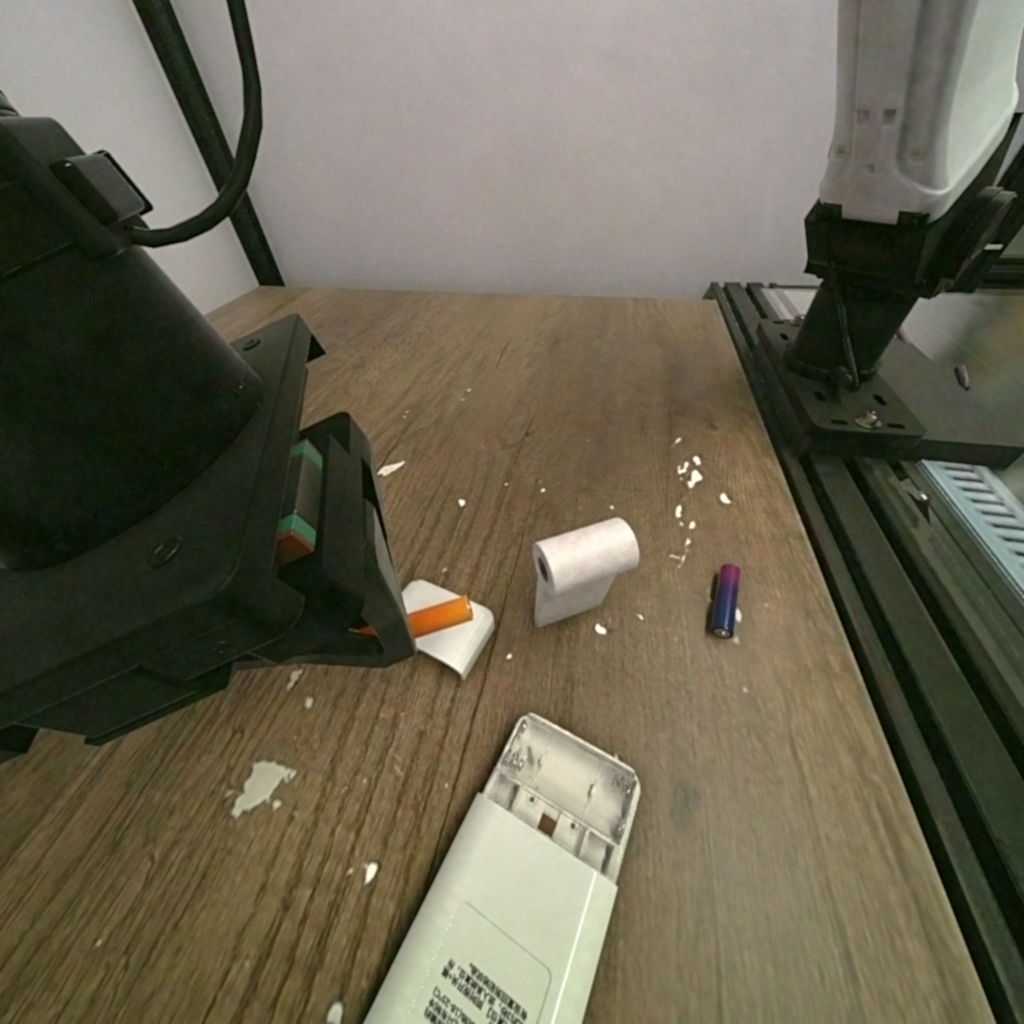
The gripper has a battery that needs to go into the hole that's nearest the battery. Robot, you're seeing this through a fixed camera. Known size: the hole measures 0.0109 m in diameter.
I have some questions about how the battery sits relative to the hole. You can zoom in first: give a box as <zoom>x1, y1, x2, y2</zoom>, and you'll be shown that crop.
<zoom>390, 490, 580, 680</zoom>
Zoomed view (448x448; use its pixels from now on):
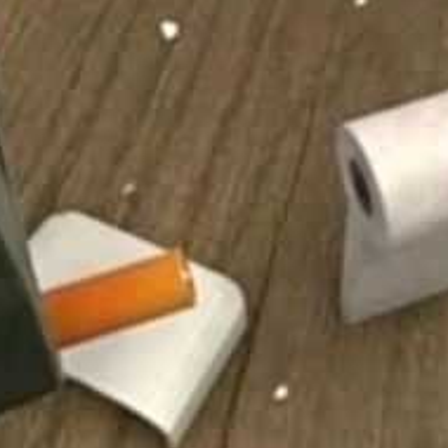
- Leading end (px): (190, 276)
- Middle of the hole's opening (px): (360, 187)
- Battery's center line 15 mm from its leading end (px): (104, 303)
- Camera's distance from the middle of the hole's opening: 16.5 cm
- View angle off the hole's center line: 76°
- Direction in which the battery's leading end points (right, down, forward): [0.95, -0.28, 0.10]
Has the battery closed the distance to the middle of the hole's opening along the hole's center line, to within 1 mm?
No
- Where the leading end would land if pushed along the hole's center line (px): (366, 217)
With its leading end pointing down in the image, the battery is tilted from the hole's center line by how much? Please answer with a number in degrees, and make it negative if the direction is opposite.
+1
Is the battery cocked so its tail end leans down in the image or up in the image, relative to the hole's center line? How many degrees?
1° up
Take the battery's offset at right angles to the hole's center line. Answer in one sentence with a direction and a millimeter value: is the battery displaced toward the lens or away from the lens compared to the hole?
It is displaced 3.2 mm away from the lens.
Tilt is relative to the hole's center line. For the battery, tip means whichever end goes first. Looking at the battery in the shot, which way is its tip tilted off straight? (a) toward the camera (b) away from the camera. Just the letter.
a
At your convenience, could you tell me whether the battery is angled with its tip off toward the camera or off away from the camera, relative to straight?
Toward
